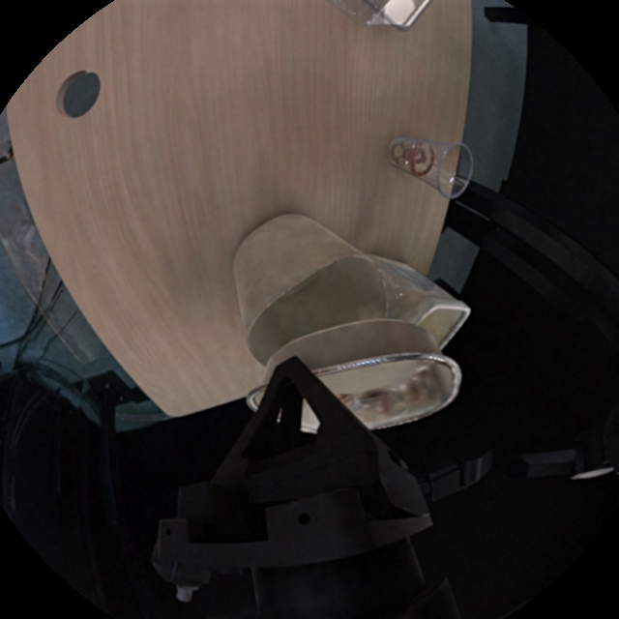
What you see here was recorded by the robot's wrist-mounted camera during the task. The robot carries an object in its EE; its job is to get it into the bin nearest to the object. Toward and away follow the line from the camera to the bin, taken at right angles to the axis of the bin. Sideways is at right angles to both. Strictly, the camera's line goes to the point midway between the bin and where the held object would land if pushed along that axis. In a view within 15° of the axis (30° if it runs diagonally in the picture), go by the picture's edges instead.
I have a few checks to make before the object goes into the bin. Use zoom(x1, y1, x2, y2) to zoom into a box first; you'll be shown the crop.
zoom(120, 150, 490, 520)
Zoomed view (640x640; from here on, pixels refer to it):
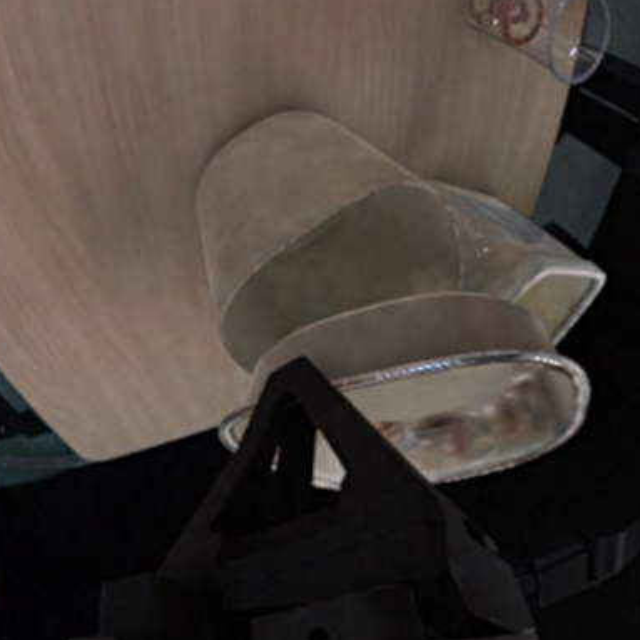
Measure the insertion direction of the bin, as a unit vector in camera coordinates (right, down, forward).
[-0.42, -0.63, 0.66]
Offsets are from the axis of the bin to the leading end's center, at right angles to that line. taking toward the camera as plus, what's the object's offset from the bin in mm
+12.7 mm
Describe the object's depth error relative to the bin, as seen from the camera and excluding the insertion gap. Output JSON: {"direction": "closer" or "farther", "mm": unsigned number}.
{"direction": "closer", "mm": 12.7}
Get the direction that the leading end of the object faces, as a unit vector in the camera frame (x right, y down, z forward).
[-0.01, -0.76, 0.65]
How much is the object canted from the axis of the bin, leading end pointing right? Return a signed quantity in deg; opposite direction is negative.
+25
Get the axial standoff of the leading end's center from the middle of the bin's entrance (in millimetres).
58.4
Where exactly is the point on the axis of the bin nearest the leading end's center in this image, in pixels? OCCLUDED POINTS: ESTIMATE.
(412, 387)
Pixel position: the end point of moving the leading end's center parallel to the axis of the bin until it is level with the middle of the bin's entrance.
(353, 295)
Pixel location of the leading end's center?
(409, 377)
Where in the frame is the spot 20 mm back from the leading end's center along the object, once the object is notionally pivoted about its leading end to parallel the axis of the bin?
(432, 410)
